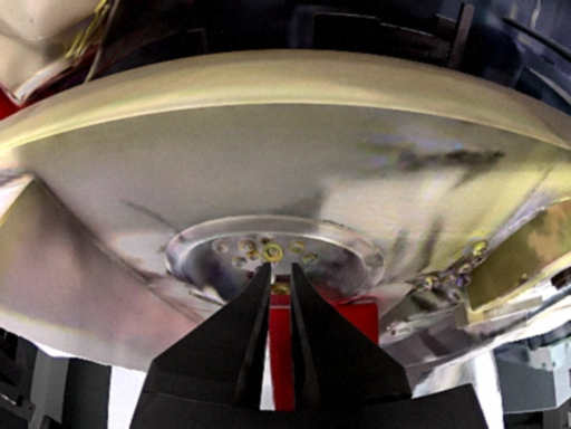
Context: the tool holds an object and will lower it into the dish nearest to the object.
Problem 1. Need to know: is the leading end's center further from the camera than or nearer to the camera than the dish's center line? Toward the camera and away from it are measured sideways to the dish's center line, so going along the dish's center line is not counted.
nearer
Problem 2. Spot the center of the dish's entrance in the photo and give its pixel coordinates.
(273, 283)
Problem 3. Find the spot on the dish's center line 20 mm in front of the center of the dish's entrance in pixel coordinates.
(272, 321)
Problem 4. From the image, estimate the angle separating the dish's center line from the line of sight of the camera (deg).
68 deg
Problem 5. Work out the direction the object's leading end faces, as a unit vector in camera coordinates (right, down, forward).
[0.02, -0.81, 0.59]
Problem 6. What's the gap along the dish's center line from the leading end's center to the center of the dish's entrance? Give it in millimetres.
3 mm
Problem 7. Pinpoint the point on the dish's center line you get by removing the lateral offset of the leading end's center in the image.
(273, 288)
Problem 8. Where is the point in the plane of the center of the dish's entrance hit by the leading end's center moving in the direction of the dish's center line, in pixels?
(281, 280)
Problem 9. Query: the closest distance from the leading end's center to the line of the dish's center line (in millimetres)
6 mm
